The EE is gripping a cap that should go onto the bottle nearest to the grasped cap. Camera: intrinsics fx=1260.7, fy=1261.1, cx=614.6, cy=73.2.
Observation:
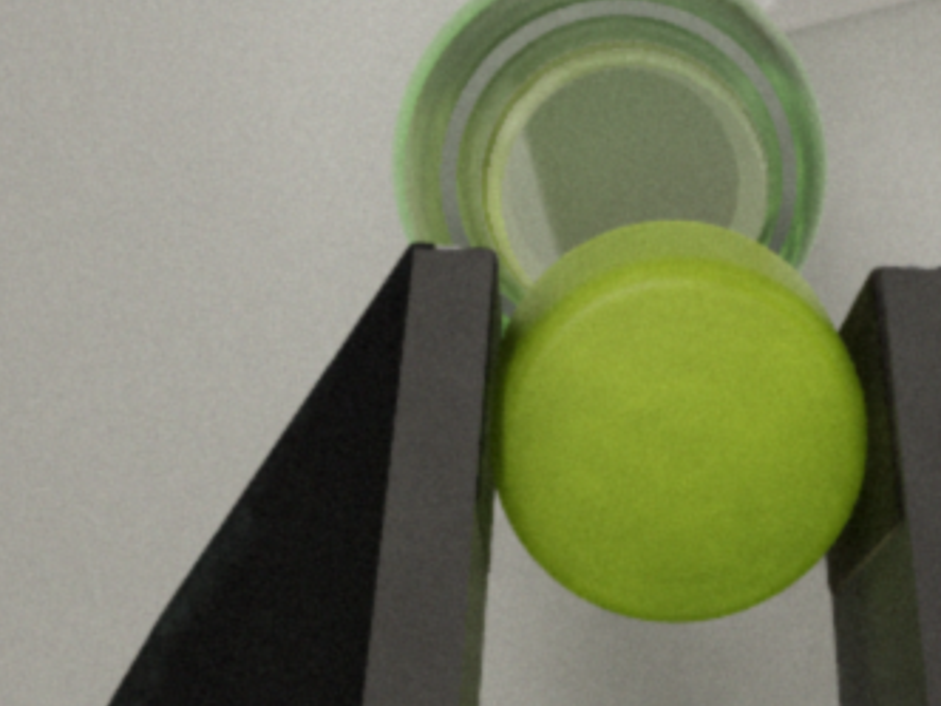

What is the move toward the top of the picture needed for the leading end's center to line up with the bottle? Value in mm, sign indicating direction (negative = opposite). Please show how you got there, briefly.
Leading end at [669, 391], bottle at [633, 197]
Gap along the axis ≈ 15.0 mm
Pushed straight on, it lands at [656, 354]
Its miss has a component of 157.2 px toward the bottom of the picture
Scale that way ≈ 10.28 px/mm
Offset = 157.2 / 10.28 = 15.3 mm
Answer: +15.3
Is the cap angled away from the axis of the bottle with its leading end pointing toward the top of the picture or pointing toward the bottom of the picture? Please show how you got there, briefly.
Leading end at [669, 391]
10 mm back along its center line: [679, 438]
If it were straight, that would be at [680, 421]
The difference has a component of 17.4 px toward the bottom of the picture
At about 12.93 px/mm, that's 17.4 / 12.93 = 1.3 mm
Its back end leans asin(1.3 / 10) = 7° that way, so its leading end points toward the top of the picture
Answer: up
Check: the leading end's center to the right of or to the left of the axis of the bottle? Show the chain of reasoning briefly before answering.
Leading end at [669, 391], bottle at [633, 197]
Gap along the axis ≈ 15.0 mm
Pushed straight on, it lands at [656, 354]
Its miss has a component of 22.8 px to the right
Scale that way ≈ 10.24 px/mm
Offset = 22.8 / 10.24 = 2.2 mm
Answer: right
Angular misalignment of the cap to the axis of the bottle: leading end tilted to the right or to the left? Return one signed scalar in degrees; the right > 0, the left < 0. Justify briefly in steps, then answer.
Leading end at [669, 391]
10 mm back along its center line: [679, 438]
If it were straight, that would be at [680, 421]
The difference has a component of 0.9 px to the left
At about 12.84 px/mm, that's 0.9 / 12.84 = 0.1 mm
Its back end leans asin(0.1 / 10) = 1° that way, so its leading end points to the right
Answer: +1
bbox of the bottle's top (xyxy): [501, 64, 764, 329]
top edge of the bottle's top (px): [633, 64]
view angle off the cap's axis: 22°
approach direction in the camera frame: [-0.04, 0.01, 1.00]
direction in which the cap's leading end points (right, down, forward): [-0.03, -0.12, 0.99]
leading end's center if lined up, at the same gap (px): [643, 212]
